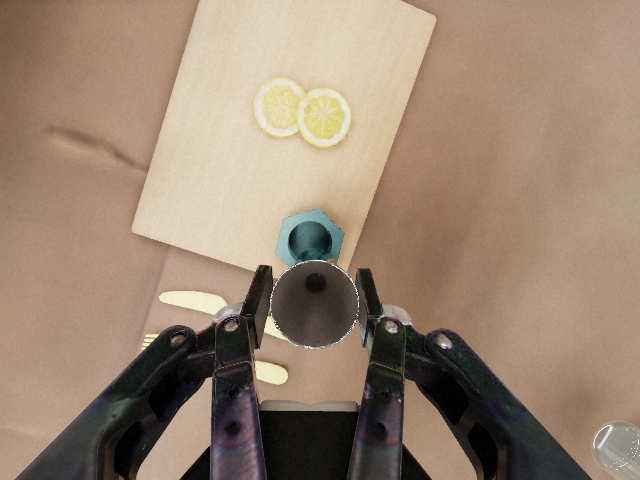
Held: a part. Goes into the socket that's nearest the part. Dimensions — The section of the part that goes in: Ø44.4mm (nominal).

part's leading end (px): (315,270)
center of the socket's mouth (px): (310,243)
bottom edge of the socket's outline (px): (310,265)
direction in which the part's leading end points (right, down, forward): [-0.01, -0.03, 1.00]
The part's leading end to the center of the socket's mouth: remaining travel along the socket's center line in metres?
Hard to tell from nearly end-on: roughly 0.0000 to 0.0190 m. A side view would settle it.
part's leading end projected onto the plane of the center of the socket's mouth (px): (315,269)
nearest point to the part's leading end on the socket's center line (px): (310,243)
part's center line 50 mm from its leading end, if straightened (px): (319,283)
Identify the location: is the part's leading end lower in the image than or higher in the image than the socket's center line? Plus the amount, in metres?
lower, 0.0265 m
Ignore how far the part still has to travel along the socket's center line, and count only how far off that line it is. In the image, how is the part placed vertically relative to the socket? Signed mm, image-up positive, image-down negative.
-26.5 mm
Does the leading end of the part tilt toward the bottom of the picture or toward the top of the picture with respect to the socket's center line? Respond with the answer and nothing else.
down
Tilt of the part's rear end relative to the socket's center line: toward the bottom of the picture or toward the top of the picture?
up
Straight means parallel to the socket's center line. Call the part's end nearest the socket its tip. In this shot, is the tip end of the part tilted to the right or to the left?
It's tilted to the right.
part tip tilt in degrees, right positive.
3
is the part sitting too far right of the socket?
yes
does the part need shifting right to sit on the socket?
no
